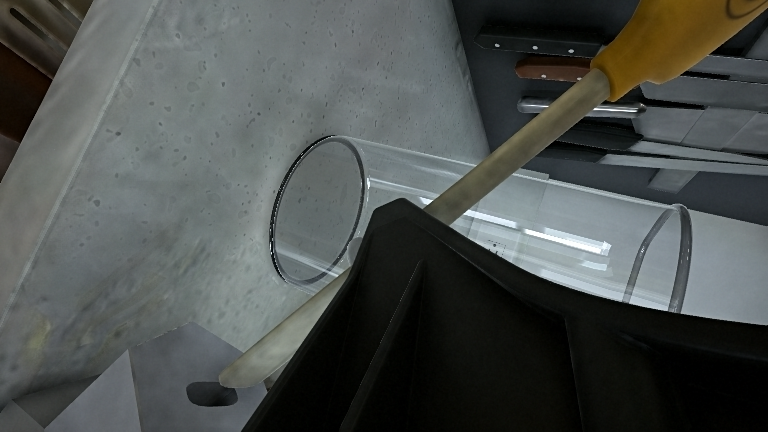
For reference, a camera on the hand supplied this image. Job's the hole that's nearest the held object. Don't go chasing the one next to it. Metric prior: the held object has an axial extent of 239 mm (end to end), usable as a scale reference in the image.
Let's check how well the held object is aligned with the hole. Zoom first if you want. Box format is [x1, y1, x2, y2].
[110, 212, 330, 432]
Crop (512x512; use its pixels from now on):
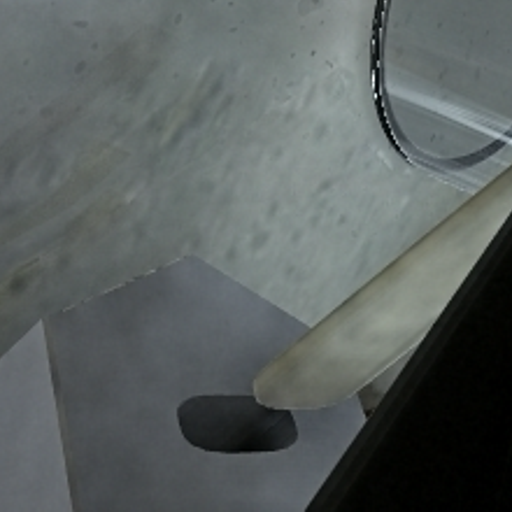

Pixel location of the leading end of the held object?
[293, 395]

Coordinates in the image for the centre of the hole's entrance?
[240, 423]

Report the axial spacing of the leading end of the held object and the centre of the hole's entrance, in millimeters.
7 mm

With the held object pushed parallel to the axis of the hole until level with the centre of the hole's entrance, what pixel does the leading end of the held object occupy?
[259, 426]

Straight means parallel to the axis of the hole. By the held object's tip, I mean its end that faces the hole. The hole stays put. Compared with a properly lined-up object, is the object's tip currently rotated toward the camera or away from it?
The tip is rotated 5° away from the camera.

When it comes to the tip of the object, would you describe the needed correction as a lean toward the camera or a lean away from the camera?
Toward

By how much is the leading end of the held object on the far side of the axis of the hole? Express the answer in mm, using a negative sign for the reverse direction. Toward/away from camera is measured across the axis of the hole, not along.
3

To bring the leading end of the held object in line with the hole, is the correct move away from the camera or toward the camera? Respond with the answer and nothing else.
toward

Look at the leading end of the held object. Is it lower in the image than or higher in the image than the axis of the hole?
lower

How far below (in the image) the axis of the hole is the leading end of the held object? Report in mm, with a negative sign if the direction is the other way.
2

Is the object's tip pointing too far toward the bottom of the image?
No

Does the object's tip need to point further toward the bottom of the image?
Yes
